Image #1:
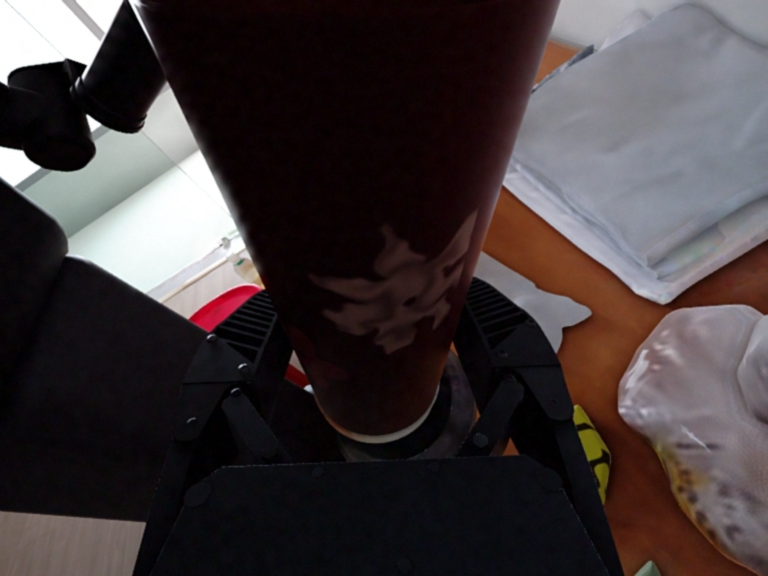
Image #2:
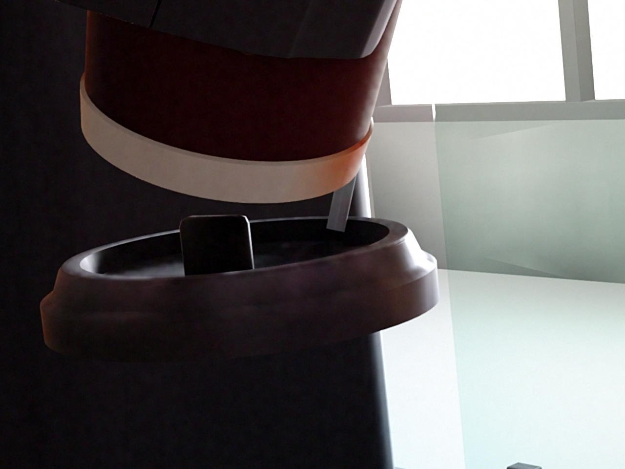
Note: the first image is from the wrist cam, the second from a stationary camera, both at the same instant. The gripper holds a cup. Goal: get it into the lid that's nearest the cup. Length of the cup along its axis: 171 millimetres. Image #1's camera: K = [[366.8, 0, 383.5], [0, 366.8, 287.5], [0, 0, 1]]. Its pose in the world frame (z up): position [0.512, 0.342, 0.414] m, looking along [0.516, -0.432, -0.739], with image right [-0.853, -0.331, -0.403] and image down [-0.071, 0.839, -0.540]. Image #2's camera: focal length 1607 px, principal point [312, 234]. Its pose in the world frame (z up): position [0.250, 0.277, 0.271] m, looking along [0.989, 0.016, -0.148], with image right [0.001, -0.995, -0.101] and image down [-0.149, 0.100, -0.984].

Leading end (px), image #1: [376, 384]
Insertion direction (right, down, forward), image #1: [0.40, 0.54, 0.74]
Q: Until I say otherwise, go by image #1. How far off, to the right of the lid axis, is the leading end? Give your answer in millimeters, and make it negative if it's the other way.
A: 0
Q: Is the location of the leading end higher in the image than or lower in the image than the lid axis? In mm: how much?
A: 0 mm
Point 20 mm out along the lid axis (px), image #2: [225, 159]
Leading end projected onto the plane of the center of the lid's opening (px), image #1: [393, 398]
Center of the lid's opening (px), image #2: [235, 245]
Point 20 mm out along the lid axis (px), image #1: [380, 386]
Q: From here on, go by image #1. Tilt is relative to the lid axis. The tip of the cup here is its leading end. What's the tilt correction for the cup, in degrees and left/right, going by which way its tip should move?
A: 23° right
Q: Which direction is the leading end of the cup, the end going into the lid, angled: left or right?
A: left
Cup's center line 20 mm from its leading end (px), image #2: [234, 59]
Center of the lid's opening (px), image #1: [393, 397]
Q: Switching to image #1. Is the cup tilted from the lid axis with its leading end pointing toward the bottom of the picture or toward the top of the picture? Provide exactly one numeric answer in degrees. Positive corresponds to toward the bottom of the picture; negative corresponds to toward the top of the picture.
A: 7
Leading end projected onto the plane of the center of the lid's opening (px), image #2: [233, 245]
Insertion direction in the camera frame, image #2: [0.10, 0.98, 0.15]
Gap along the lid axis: 24 mm
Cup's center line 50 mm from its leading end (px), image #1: [373, 328]
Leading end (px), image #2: [222, 141]
